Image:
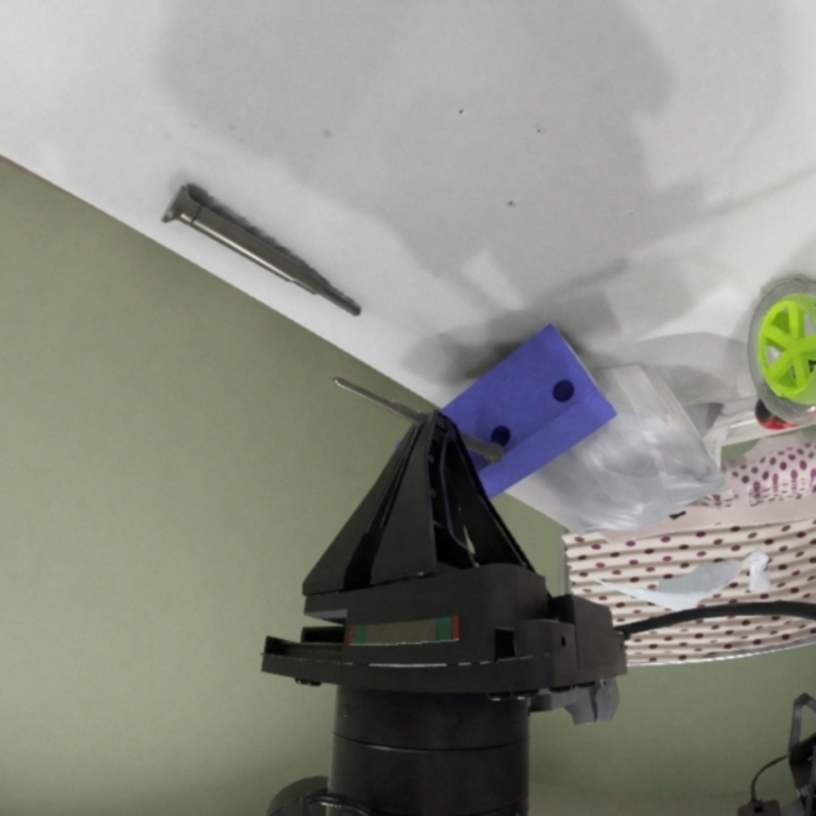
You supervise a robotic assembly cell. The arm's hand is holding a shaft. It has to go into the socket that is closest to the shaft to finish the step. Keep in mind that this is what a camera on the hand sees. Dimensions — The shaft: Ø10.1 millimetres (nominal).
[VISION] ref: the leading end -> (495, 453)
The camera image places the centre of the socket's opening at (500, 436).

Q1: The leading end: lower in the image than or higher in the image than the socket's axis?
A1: Lower
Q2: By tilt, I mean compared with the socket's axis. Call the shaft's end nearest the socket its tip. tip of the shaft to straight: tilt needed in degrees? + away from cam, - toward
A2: +2°
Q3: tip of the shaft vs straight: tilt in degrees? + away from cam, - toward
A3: -2°
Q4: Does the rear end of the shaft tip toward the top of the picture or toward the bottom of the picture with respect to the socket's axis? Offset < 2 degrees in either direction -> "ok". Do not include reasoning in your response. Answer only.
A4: ok
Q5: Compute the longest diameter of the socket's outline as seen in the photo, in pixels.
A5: 23 px
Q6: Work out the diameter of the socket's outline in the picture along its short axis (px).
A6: 19 px
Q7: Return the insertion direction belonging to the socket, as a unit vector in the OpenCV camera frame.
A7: [0.67, 0.30, 0.69]
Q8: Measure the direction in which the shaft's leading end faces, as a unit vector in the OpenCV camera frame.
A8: [0.67, 0.32, 0.67]
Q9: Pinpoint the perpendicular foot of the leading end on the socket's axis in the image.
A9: (499, 435)
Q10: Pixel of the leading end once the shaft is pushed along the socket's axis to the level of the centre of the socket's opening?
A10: (496, 454)
